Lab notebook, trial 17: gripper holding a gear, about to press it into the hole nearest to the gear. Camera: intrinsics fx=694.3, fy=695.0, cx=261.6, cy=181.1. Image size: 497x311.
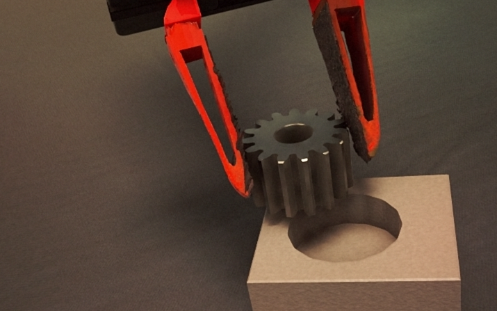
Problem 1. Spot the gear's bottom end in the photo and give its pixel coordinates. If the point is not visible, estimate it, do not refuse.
(301,187)
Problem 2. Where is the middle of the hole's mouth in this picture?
(344,225)
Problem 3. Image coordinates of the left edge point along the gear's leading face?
(249,193)
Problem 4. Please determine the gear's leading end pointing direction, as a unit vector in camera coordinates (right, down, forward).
[0.15, 0.83, 0.53]
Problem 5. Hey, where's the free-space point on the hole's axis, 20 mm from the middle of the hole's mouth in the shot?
(339,182)
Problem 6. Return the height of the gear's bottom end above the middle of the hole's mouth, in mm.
6.3 mm
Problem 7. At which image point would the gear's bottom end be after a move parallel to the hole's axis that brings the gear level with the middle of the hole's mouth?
(303,199)
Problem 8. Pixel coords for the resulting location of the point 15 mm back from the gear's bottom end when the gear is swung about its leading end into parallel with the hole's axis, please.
(296,155)
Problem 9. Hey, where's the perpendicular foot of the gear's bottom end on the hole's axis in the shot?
(342,212)
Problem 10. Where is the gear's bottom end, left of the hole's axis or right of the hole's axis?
left
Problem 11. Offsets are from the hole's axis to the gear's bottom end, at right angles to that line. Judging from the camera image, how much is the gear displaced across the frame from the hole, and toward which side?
14.8 mm toward the left
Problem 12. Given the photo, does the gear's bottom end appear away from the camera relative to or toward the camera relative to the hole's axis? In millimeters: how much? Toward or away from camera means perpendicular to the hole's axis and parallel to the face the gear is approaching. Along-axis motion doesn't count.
away, 21.3 mm
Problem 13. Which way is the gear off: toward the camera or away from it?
Away from the camera, 21.3 mm.
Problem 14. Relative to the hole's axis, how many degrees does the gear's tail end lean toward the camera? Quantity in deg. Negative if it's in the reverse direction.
0
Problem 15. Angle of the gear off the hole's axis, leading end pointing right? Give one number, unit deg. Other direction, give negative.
0
